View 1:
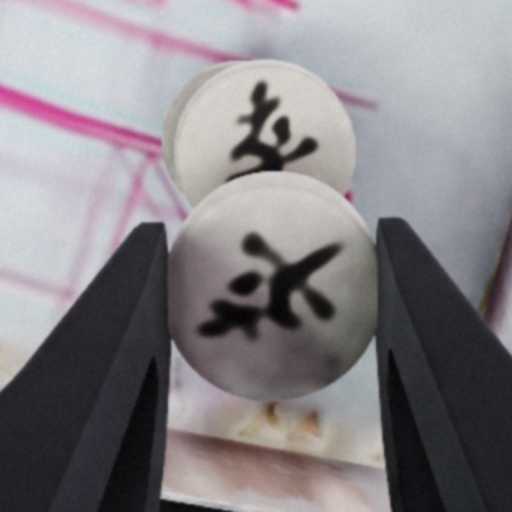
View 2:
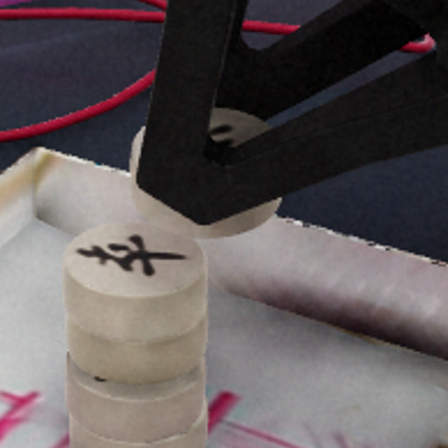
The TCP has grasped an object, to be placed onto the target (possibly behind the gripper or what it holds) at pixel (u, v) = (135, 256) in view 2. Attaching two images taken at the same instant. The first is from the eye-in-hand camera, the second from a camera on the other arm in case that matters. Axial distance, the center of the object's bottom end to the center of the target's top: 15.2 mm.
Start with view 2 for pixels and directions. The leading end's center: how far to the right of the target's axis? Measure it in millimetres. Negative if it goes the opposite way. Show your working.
Leading end at (206, 195), target at (135, 256)
Gap along the axis ≈ 15.2 mm
Pushed straight on, it lands at (202, 267)
Its miss has a component of 67.2 px to the right
Scale that way ≈ 5.52 px/mm
Offset = 67.2 / 5.52 = 12.2 mm
Answer: 12.2

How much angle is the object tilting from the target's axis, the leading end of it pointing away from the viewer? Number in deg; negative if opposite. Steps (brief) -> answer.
If it were straight, the object would be seen about 60° from end-on
It's seen about 54° from end-on
Its back end leans 60 - 54 = 6° toward the viewer, so its leading end points away from the viewer
Answer: 6

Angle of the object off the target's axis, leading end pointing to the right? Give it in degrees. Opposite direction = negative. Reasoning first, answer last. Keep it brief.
Leading end at (206, 195)
10 mm back along its center line: (207, 148)
If it were straight, that would be at (209, 145)
The difference has a component of 1.5 px to the left
At about 5.81 px/mm, that's 1.5 / 5.81 = 0.3 mm
Its back end leans asin(0.3 / 10) = 2° that way, so its leading end points to the right
Answer: 2

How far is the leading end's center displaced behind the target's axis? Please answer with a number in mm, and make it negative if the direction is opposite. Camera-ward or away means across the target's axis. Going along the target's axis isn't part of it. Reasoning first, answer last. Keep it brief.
Leading end at (206, 195), target at (135, 256)
Gap along the axis ≈ 15.2 mm
Pushed straight on, it lands at (202, 267)
Its miss has a component of 8.8 px toward the viewer
Scale that way ≈ 2.9 px/mm
Offset = 8.8 / 2.9 = 3.0 mm
Answer: -3.0
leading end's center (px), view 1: (274, 270)
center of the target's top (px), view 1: (268, 155)
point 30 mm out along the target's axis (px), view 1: (295, 198)
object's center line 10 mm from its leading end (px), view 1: (273, 294)
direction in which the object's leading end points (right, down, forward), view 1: [-0.07, -0.07, 1.00]
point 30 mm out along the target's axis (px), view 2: (140, 110)
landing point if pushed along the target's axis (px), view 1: (263, 241)
